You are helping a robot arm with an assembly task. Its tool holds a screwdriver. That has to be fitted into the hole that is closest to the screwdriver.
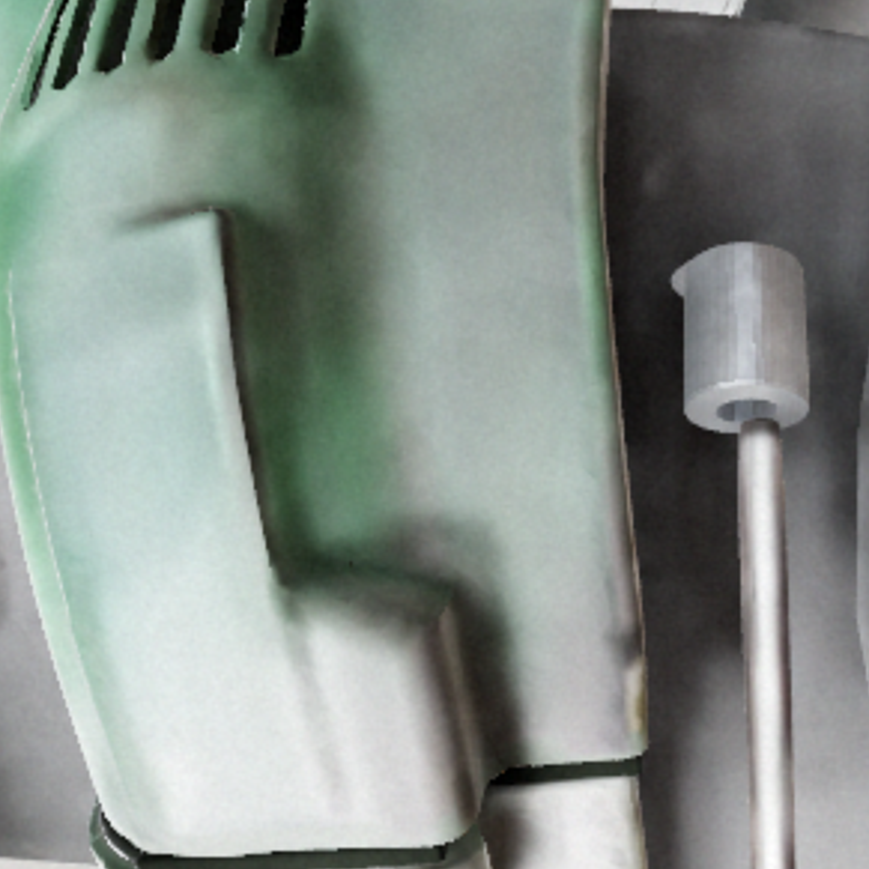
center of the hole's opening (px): [746, 410]
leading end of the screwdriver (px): [759, 420]
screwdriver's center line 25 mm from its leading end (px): [764, 620]
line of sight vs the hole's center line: 66.5 degrees
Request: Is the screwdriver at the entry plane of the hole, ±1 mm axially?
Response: yes
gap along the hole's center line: 0.6 mm
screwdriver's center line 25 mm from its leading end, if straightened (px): [764, 617]
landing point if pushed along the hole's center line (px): [759, 416]
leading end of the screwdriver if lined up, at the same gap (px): [746, 415]
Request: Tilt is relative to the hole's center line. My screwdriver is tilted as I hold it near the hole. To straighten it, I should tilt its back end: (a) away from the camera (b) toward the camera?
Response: b
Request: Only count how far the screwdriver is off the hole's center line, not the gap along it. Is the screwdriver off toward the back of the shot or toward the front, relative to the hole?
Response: Toward the back
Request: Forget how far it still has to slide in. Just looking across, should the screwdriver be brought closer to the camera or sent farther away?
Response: closer
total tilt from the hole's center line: 7.6 degrees
